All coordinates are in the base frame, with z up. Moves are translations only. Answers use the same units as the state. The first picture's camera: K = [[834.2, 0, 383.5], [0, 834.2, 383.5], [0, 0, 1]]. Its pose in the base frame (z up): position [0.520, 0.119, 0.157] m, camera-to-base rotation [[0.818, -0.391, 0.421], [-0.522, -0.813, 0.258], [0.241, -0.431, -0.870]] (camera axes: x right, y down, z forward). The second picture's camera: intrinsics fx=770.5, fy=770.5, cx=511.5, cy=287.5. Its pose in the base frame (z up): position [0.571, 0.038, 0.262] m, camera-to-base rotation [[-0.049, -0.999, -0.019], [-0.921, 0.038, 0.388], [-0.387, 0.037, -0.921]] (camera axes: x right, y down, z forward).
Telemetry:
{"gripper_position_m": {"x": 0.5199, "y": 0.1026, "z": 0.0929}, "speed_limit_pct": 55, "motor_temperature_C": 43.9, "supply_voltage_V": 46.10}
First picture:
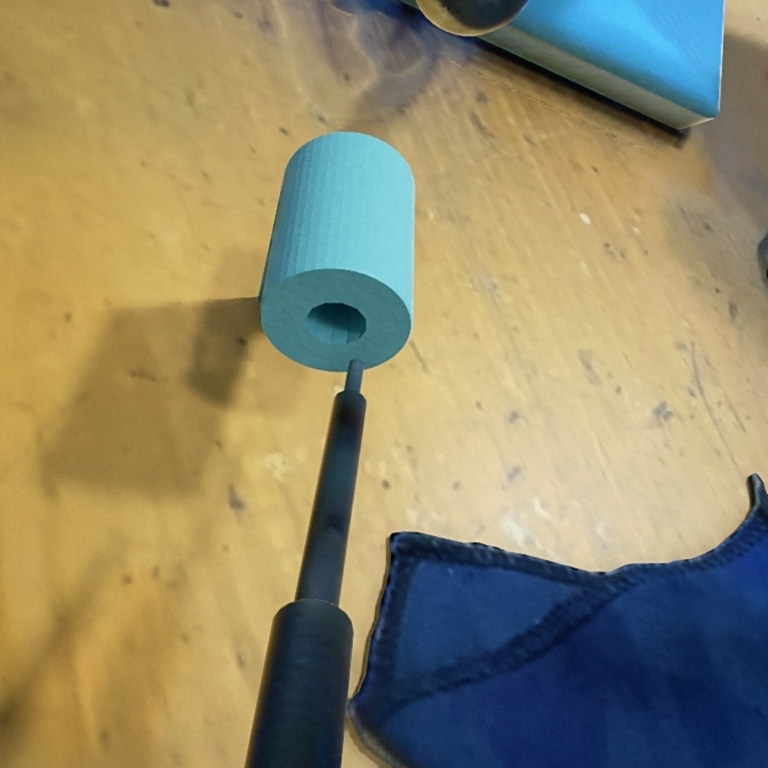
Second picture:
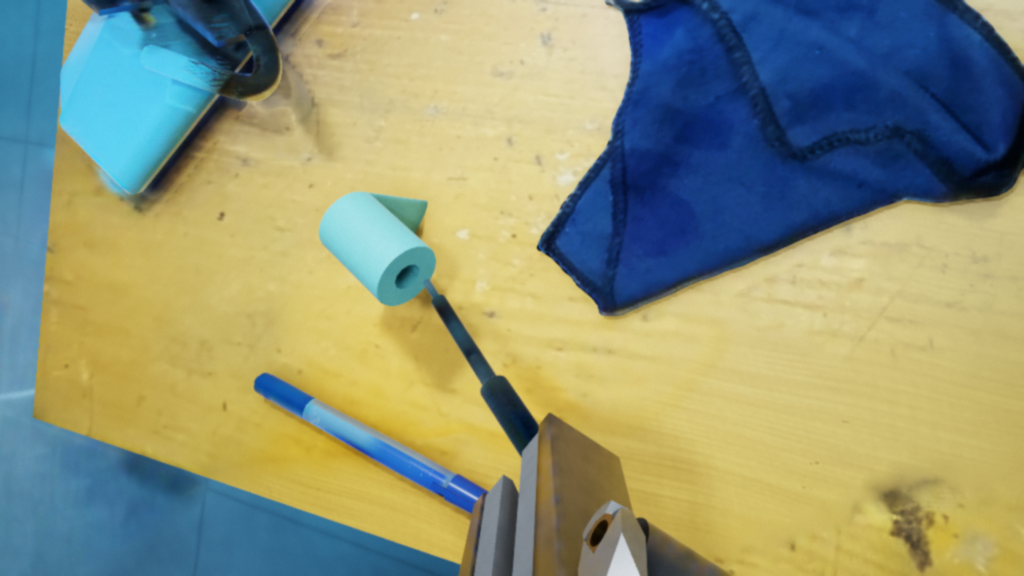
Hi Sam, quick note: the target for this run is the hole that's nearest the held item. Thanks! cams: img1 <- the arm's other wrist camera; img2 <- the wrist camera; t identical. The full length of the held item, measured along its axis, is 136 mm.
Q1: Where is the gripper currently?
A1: {"x": 0.5199, "y": 0.1026, "z": 0.0929}
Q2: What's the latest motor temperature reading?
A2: 43.9 C
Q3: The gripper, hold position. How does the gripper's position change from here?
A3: {"x": 0.0000, "y": 0.0000, "z": 0.0000}
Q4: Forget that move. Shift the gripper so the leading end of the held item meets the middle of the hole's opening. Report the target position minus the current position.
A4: {"x": 0.0019, "y": 0.0082, "z": -0.0023}
